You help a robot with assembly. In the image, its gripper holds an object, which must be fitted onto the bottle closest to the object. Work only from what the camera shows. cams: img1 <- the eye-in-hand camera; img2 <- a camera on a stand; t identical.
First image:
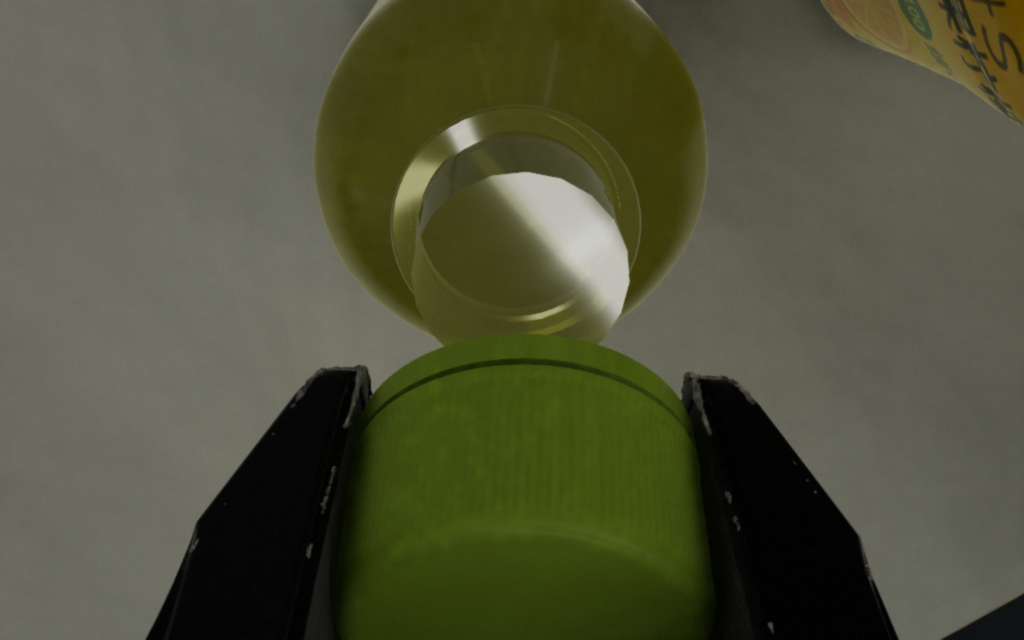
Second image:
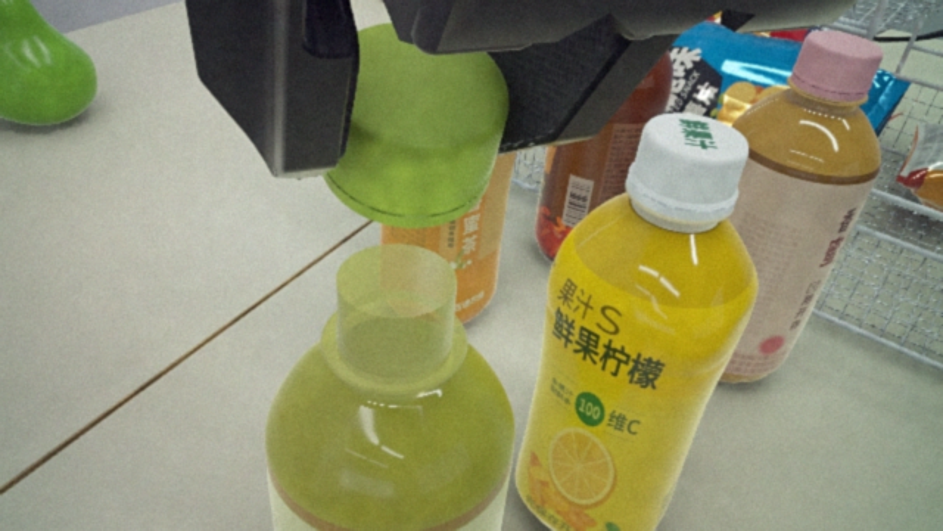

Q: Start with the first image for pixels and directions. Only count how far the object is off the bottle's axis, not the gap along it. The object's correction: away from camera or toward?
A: Toward the camera.
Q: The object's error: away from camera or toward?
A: Away from the camera.
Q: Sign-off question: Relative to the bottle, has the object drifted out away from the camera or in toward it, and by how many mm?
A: Out away from the camera, 5 mm
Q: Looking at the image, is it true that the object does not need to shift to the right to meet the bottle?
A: No
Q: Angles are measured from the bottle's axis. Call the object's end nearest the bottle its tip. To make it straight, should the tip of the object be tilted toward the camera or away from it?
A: The tip should be tilted 19.3° away from the camera.
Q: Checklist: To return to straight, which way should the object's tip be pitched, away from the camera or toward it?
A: The tip should be pitched 19.3° away from the camera.
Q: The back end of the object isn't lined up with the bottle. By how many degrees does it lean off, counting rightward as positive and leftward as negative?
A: -3.1°
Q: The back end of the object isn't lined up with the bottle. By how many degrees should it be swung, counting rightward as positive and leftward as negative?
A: +3.1°
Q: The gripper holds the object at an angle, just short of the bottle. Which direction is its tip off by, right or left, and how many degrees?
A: Right, 3.1 degrees
